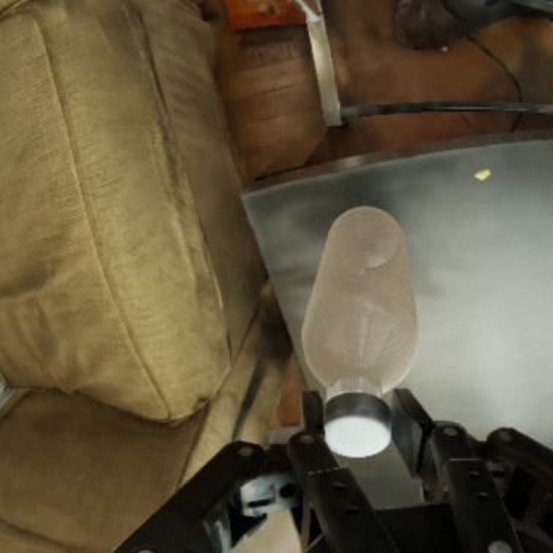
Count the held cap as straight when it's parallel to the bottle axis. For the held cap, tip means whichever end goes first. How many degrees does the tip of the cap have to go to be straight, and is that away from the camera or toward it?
4.9°, away from the camera
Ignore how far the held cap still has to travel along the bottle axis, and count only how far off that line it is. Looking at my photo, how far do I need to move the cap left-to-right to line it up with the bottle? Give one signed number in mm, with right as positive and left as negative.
-1.9 mm
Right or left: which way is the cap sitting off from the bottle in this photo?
right
